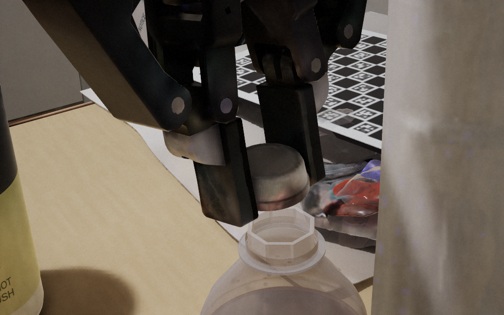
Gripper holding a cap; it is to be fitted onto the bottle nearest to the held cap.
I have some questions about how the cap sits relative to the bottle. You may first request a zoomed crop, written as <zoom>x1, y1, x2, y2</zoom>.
<zoom>180, 100, 350, 270</zoom>
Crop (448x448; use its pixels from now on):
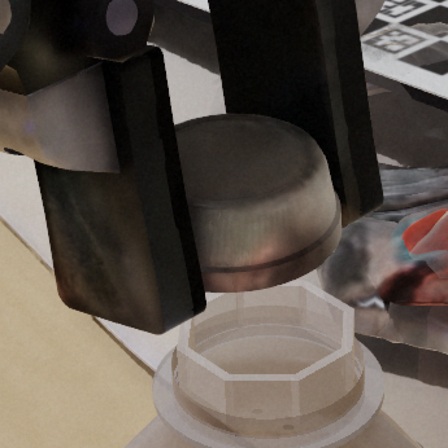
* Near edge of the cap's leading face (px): [233, 293]
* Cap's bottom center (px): [232, 231]
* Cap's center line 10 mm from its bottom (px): [228, 167]
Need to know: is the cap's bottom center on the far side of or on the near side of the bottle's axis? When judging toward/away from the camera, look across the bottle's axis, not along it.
Far side
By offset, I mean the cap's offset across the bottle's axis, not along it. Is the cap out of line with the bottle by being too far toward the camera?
No
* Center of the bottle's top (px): [266, 328]
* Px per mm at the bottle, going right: 7.6
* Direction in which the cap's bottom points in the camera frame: [0.06, 0.87, 0.50]
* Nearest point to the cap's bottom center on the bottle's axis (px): [264, 273]
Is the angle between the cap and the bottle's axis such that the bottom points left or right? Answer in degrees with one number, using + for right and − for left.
+1
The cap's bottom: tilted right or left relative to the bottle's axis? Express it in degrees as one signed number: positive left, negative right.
-1
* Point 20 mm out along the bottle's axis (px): [262, 199]
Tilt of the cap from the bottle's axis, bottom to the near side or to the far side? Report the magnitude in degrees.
Near side, 1 degree
